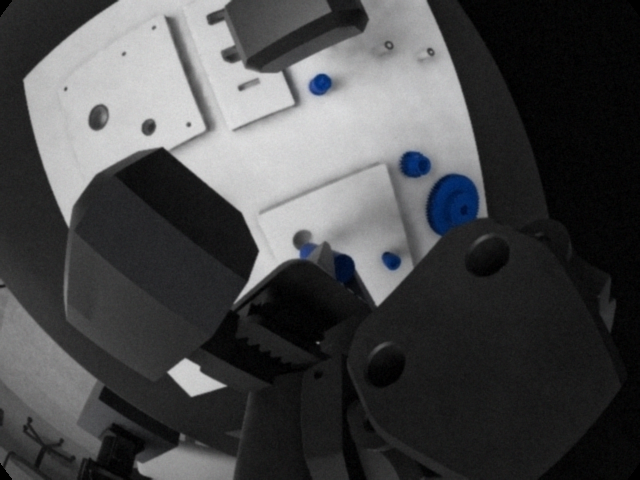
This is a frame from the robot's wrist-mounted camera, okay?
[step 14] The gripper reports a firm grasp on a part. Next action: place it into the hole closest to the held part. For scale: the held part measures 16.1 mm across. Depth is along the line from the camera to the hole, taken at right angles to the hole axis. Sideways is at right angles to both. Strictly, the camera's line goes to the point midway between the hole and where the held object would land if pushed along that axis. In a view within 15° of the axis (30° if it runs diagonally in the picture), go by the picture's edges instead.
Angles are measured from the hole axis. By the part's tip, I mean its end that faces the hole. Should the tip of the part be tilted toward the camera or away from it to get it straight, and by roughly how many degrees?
Toward the camera, 5°

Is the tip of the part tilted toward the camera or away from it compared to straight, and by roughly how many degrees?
Away from the camera, 5°

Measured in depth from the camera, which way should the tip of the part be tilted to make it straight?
Toward the camera

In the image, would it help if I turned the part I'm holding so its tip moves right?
Yes

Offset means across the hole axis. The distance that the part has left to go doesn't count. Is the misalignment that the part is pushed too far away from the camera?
Yes

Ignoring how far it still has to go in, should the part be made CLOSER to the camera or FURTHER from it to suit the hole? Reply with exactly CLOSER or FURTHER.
CLOSER
